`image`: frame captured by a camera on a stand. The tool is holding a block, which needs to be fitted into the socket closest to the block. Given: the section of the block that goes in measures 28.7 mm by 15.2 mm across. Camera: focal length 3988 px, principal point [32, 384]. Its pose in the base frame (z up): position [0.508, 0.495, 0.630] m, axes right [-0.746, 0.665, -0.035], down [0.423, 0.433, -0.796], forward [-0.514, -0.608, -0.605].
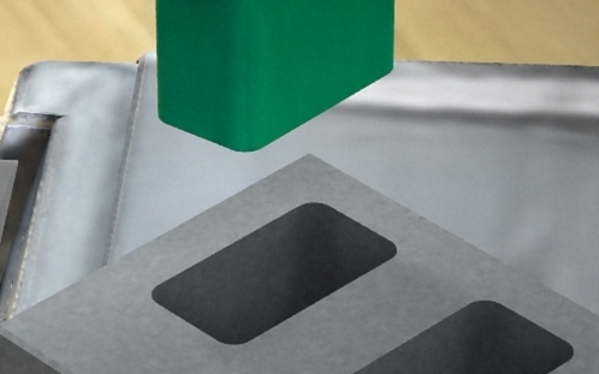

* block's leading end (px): [276, 93]
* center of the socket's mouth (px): [274, 271]
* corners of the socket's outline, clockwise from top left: [142, 294], [314, 197], [406, 249], [233, 350]
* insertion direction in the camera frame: [0.03, 0.80, 0.60]
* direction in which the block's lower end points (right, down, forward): [0.03, 0.85, 0.53]
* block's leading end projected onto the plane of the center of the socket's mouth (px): [276, 272]
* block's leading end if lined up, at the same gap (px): [275, 92]
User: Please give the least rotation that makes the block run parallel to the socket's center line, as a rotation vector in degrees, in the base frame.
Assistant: [-4, 3, 0]
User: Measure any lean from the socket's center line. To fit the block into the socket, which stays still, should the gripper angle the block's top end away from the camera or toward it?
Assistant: Angle the top end 5 degrees toward the camera.
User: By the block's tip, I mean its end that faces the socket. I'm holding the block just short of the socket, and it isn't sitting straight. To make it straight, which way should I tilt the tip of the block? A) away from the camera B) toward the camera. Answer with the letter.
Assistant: A
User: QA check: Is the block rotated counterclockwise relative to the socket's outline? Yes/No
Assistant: Yes
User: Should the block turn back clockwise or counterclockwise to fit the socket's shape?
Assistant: clockwise
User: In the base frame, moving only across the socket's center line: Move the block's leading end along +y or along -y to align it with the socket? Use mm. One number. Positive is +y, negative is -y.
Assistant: -0.1
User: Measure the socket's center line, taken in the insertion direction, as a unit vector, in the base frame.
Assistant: [0.00, 0.00, -1.00]
